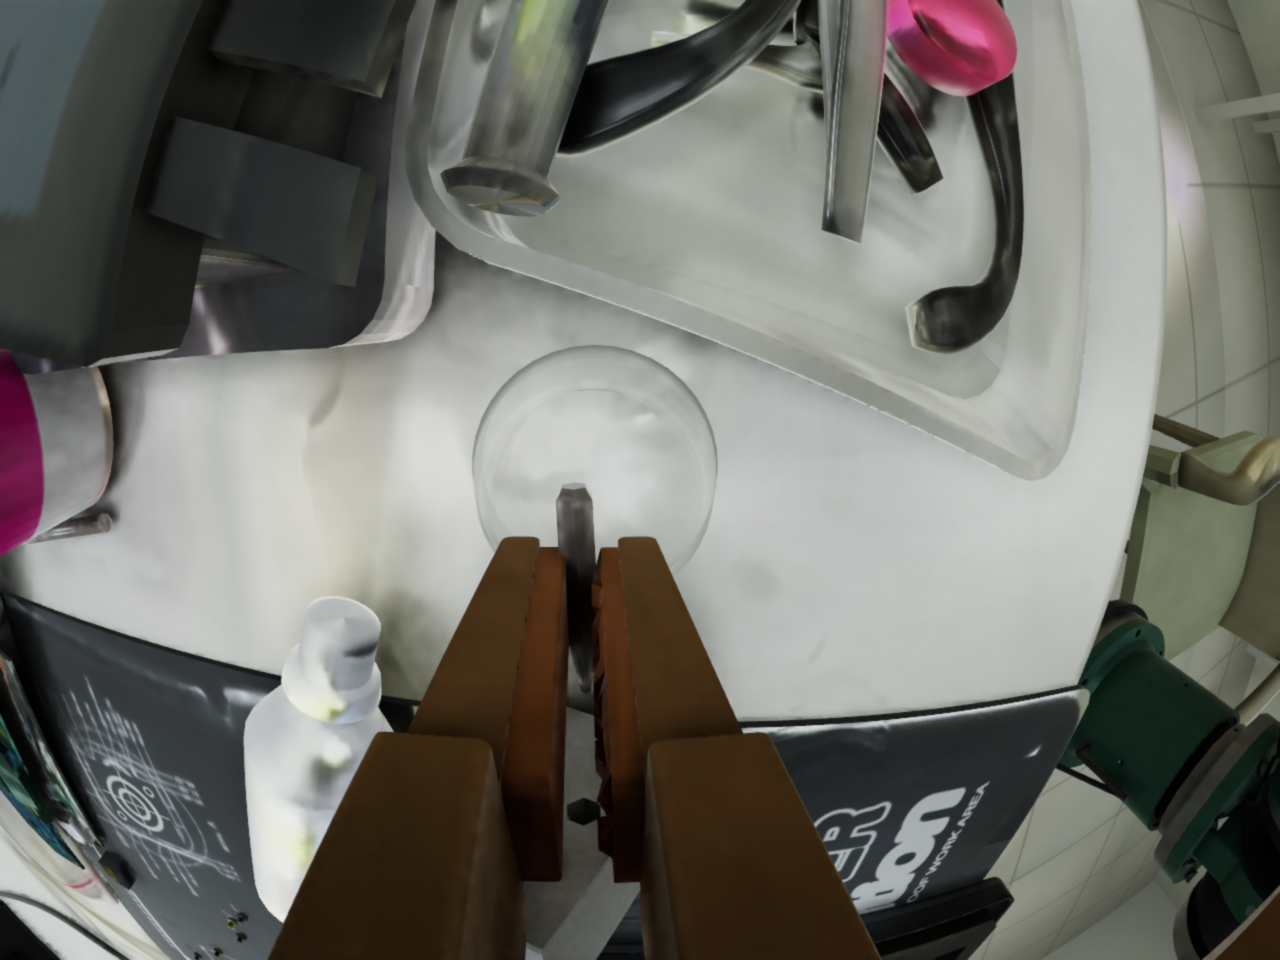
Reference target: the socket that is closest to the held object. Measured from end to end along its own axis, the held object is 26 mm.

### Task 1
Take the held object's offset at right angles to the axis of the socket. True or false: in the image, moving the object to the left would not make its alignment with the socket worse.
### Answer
True
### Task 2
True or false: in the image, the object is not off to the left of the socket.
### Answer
True
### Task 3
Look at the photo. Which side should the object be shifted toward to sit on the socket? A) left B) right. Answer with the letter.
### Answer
A
